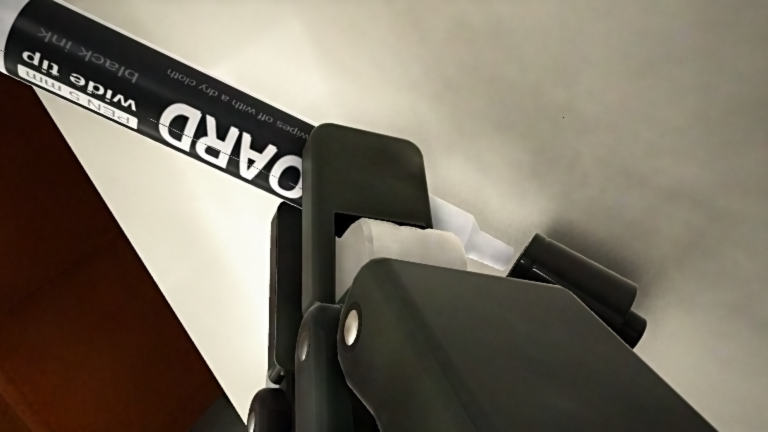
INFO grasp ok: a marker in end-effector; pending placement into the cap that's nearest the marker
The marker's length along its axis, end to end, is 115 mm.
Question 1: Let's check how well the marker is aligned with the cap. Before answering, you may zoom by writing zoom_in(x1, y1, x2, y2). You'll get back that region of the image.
zoom_in(450, 210, 550, 310)
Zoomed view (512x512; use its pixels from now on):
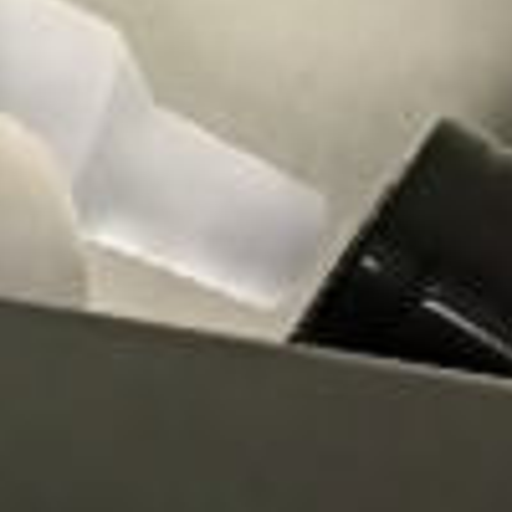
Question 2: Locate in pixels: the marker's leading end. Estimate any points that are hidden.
[313, 261]
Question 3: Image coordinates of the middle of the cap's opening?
[338, 267]
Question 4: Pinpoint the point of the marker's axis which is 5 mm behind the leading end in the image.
[207, 211]
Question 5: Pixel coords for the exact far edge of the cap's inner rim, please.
[335, 265]
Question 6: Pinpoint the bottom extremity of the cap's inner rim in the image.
[265, 379]
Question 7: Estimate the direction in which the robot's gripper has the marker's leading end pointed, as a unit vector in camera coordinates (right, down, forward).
[0.90, 0.42, 0.15]
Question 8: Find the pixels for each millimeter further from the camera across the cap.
0.5
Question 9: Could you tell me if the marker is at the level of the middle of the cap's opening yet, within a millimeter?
Yes
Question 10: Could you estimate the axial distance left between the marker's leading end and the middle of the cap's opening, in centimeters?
0.1 cm
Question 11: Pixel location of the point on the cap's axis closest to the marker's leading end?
[318, 254]
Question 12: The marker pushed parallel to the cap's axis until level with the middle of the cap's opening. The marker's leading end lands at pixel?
[334, 273]
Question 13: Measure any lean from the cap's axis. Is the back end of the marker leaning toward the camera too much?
Yes
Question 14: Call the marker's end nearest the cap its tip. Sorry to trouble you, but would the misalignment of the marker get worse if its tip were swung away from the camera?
Yes
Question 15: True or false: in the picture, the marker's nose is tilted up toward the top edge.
True
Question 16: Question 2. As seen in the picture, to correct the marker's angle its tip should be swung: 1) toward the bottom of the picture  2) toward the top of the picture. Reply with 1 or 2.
1
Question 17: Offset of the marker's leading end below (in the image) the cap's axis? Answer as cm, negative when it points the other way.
0.0
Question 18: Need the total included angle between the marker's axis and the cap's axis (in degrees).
21 degrees
